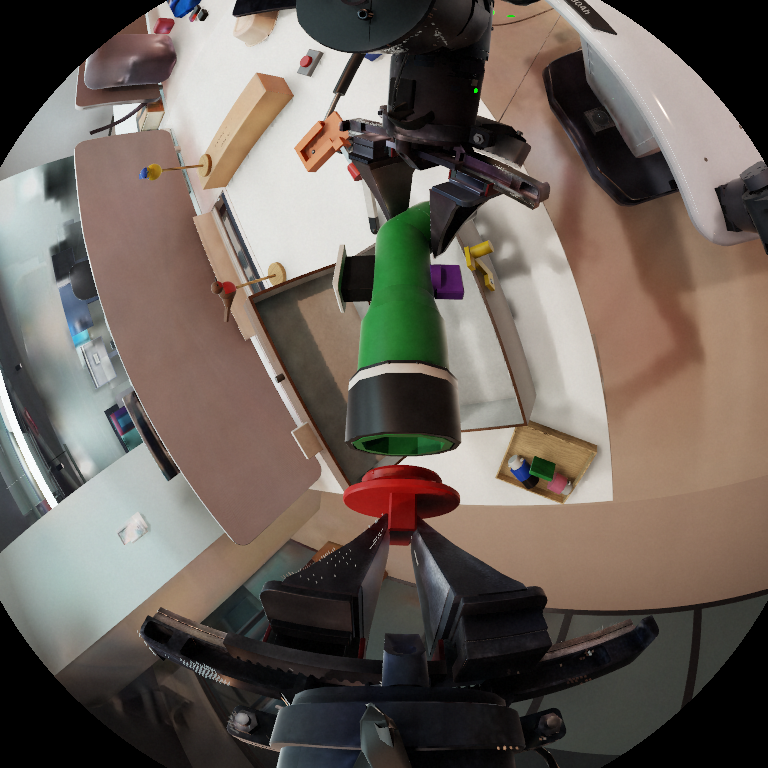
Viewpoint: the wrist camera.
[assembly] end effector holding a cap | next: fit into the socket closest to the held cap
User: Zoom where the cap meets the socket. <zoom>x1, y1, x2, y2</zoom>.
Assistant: <zoom>300, 360, 480, 540</zoom>
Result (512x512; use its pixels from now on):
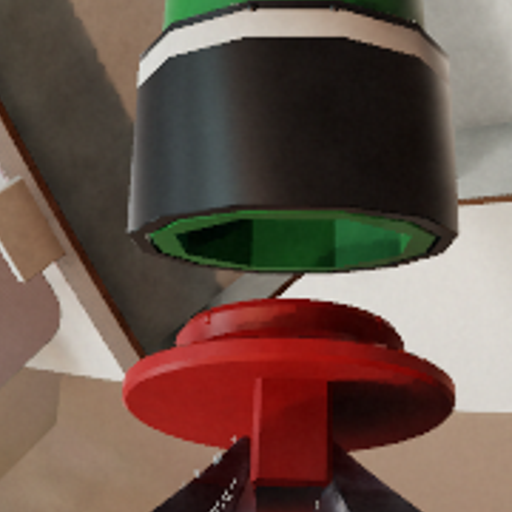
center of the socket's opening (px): (292, 246)
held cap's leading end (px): (290, 342)
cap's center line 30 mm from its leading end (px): (285, 504)
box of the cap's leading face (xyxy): [178, 296, 402, 378]
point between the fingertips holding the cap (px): (288, 453)
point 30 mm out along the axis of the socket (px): (290, 406)
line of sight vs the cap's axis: 68°
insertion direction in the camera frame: [0.03, -0.91, 0.40]
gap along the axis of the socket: 18.3 mm
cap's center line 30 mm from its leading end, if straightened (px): (287, 506)
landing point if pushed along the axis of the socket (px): (291, 244)
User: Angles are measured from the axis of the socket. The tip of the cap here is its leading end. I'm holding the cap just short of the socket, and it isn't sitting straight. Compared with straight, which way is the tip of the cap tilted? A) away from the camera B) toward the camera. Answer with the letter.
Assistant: A
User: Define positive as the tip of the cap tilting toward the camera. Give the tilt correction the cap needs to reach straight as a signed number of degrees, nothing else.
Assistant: 16
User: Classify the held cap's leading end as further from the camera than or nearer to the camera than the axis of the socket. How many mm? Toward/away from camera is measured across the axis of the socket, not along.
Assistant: Unclear from this view: probably between 8.0 mm nearer and 3.0 mm further. A closer look or another angle would help.
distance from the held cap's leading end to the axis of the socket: 1.9 mm
